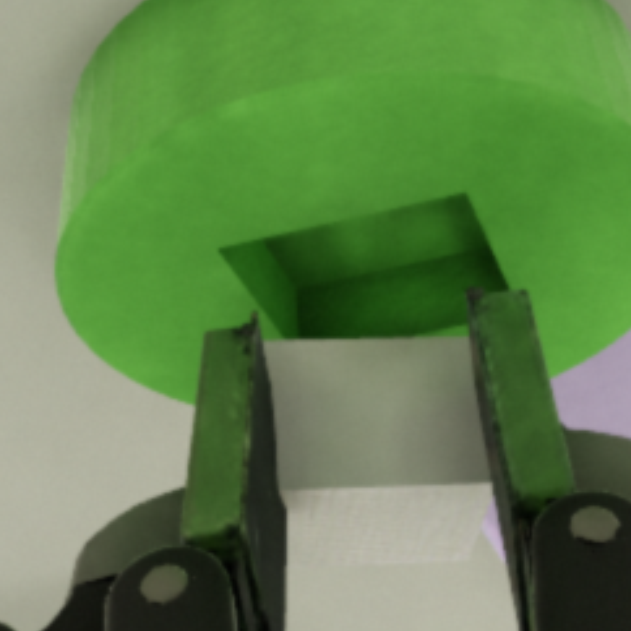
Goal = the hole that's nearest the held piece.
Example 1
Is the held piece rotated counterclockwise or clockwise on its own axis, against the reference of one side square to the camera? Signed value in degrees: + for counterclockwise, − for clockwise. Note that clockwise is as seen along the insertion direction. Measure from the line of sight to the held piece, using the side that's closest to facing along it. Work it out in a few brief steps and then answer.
Across its leading end, its midline runs from x=256, y=387 to x=460, y=382
Square to the camera, that would run from x=257, y=394 to x=462, y=374
So it's rolled about 9° clockwise
Answer: -9
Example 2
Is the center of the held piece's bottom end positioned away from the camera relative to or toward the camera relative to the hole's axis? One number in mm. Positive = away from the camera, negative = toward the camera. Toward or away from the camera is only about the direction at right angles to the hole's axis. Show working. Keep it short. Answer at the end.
Leading end at x=359, y=384, hole at x=376, y=282
Gap along the axis ≈ 8.0 mm
Pushed straight in, it lands at x=354, y=335
Its miss has a component of 49.8 px away from the camera
Scale that way ≈ 3.57 px/mm
Offset = 49.8 / 3.57 = 13.9 mm
Answer: 13.9
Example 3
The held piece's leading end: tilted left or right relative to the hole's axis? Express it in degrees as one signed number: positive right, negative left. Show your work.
Leading end at x=359, y=384
20 mm back along its center line: x=372, y=526
If it were straight, that would be at x=373, y=524
The difference has a component of 0.3 px left
At about 7.5 px/mm, that's 0.3 / 7.5 = 0.0 mm
Its back end leans asin(0.0 / 20) = 0° that way
Answer: 0
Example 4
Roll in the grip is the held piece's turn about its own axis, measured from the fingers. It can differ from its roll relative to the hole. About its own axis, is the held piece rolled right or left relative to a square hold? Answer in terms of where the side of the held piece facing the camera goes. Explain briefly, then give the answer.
Across its leading end, its midline runs from x=256, y=387 to x=460, y=382
Square in the fingers, that would run from x=257, y=396 to x=462, y=372
So it's rolled about 12° right
Answer: right
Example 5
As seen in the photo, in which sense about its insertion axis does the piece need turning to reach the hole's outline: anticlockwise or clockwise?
anticlockwise
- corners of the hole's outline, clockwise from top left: x=218, y=248, x=475, y=189, x=518, y=313, x=292, y=361
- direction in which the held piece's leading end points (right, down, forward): [-0.07, -0.72, 0.68]
